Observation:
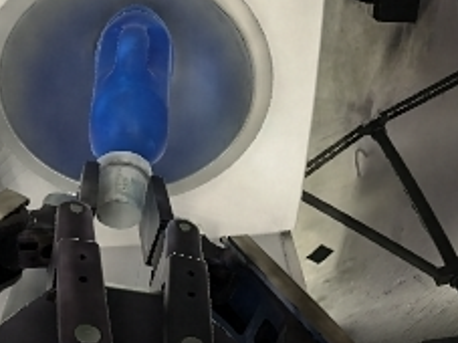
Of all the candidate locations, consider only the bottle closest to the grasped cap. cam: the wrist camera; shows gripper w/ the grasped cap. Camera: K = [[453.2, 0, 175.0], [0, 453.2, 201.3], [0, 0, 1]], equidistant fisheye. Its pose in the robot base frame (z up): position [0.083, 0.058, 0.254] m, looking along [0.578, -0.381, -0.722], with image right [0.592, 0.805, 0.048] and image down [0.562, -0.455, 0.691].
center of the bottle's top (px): (128, 147)
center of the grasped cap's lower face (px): (122, 171)
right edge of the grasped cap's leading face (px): (151, 173)
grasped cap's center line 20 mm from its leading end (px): (119, 207)
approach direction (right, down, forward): [-0.05, -0.69, 0.72]
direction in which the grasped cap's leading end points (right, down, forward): [-0.01, -0.77, 0.64]
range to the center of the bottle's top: 21.1 cm
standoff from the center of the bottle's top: 17 mm
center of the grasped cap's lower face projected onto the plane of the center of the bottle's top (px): (124, 147)
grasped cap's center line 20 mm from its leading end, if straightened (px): (120, 203)
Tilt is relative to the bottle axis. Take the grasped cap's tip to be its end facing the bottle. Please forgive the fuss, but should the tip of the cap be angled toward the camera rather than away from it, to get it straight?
No
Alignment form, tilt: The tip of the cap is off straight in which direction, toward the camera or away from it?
The tip is off straight by 7° toward the camera.
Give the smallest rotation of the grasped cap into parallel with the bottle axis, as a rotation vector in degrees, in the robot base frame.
[-6, -4, 0]
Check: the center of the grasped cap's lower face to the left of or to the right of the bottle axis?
left
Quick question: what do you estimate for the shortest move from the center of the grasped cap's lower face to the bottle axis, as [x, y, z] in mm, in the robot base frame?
[1.3, 1.5, 0.0]
